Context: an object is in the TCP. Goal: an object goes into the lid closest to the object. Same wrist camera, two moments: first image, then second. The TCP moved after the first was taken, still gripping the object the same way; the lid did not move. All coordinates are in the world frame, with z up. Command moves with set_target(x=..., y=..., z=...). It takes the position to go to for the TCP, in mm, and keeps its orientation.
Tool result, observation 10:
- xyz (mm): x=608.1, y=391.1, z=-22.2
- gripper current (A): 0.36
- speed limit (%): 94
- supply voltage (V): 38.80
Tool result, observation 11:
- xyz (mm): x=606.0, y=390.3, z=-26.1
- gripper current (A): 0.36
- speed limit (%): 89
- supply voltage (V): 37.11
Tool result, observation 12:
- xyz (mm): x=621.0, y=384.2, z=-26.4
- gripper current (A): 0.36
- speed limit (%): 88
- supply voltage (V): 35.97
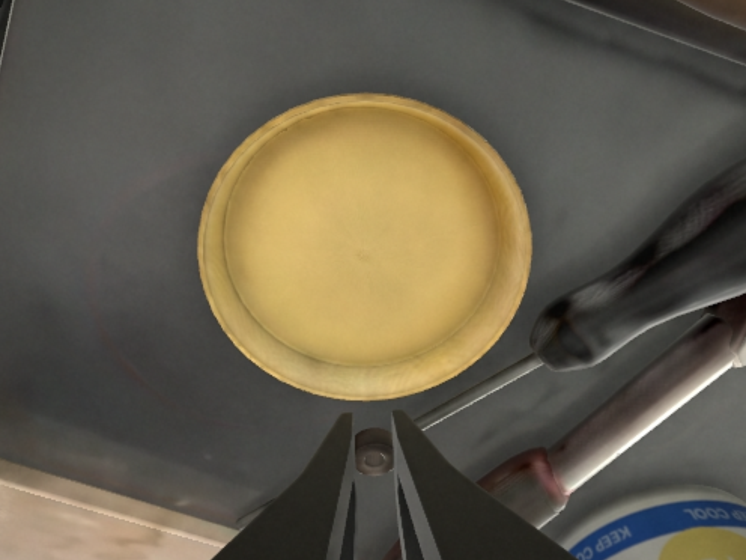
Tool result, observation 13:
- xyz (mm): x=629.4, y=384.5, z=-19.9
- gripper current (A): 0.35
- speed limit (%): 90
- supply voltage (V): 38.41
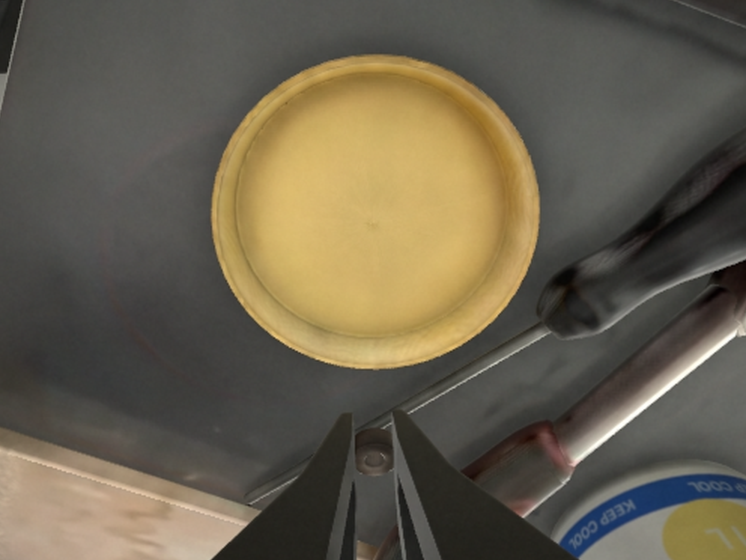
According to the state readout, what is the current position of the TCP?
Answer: x=629.4, y=384.5, z=-19.9
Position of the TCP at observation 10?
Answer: x=608.1, y=391.1, z=-22.2
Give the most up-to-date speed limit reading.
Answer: 90%
